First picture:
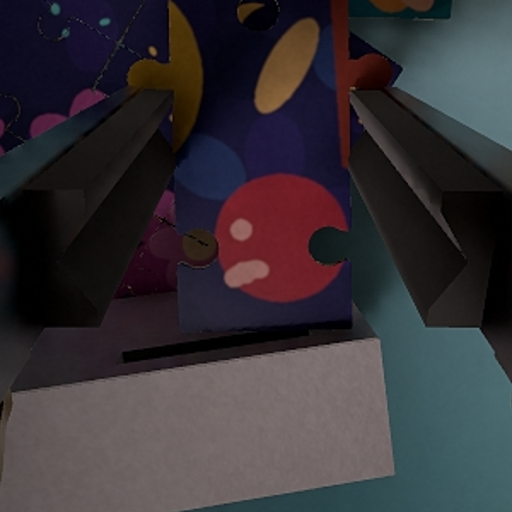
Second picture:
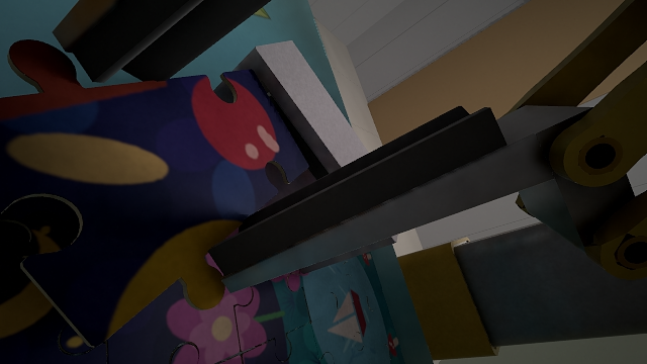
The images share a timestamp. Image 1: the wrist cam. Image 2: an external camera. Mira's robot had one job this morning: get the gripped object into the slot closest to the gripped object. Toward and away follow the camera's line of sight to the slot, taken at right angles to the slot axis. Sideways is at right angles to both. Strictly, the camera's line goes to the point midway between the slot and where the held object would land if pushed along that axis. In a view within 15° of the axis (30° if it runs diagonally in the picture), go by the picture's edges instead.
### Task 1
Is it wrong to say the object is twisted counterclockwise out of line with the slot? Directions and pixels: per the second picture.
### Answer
Yes
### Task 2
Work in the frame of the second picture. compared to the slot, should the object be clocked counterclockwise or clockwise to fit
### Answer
counterclockwise
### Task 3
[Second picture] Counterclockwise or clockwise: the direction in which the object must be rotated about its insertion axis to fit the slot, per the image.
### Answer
counterclockwise
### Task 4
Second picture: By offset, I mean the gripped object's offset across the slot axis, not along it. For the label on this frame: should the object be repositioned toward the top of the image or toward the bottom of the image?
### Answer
Bottom
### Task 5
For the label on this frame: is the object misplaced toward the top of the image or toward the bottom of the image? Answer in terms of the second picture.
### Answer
Top
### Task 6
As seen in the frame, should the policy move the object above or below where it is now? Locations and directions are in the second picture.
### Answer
Below
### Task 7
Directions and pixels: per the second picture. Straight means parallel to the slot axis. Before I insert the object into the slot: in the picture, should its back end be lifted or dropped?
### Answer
Dropped
